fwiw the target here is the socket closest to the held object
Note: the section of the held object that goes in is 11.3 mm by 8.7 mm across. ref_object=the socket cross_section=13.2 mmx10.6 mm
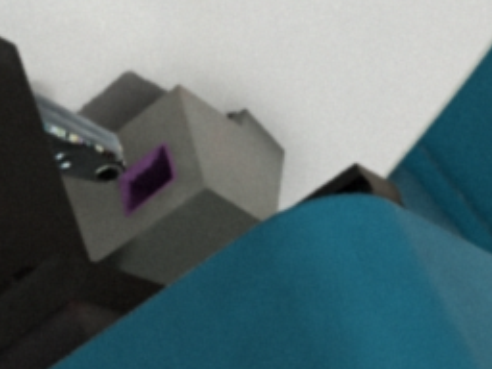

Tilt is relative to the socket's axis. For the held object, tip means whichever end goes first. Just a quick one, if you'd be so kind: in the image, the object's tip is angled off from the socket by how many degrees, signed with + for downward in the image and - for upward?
-6°

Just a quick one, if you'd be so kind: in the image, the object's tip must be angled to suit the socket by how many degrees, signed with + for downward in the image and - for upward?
+6°

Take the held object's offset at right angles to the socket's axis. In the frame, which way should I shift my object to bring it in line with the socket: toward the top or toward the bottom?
top

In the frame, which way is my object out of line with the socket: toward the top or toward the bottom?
bottom

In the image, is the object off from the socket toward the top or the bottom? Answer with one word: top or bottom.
bottom
